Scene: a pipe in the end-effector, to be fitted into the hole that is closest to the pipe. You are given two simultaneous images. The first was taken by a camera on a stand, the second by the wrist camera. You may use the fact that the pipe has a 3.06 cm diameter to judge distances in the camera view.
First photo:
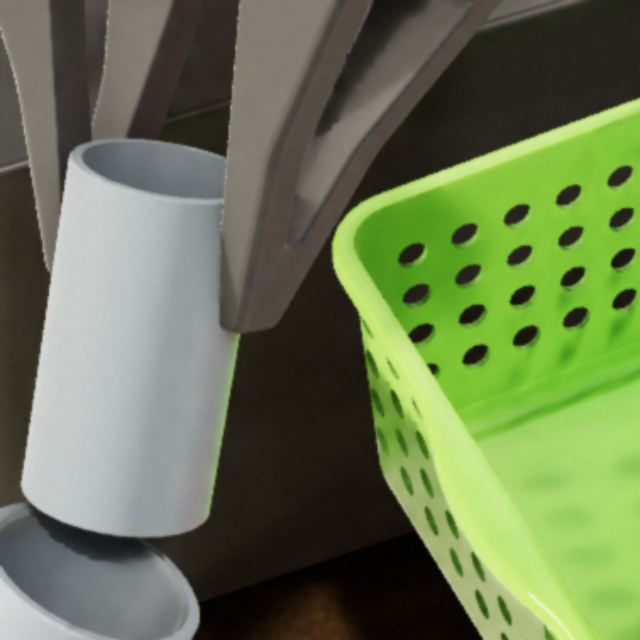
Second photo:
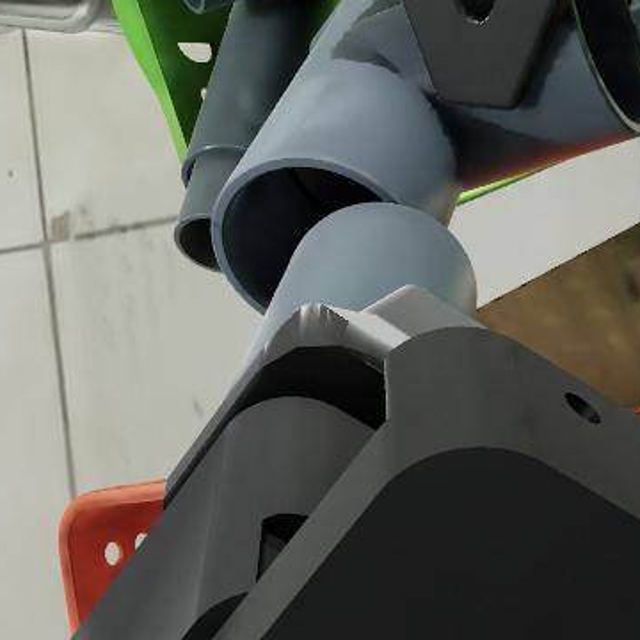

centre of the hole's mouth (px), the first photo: (92, 573)
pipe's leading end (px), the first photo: (115, 498)
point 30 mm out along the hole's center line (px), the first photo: (167, 424)
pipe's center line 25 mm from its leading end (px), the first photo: (138, 356)
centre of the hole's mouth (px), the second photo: (316, 252)
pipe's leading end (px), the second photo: (381, 292)
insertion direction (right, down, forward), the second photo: [0.28, -0.54, 0.79]
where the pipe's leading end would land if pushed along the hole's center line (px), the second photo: (392, 266)
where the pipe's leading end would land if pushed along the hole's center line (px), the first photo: (98, 533)
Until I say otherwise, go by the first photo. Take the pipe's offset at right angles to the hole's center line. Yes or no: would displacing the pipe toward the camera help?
Yes
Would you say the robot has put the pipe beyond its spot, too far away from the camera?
Yes
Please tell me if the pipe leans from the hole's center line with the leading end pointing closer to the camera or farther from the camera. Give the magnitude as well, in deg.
5° closer
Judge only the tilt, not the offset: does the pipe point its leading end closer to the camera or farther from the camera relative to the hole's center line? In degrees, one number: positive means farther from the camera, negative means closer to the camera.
-5
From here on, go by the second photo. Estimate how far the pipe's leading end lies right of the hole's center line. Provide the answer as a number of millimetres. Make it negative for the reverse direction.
+12
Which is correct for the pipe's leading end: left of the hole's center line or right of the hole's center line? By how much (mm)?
12 mm right
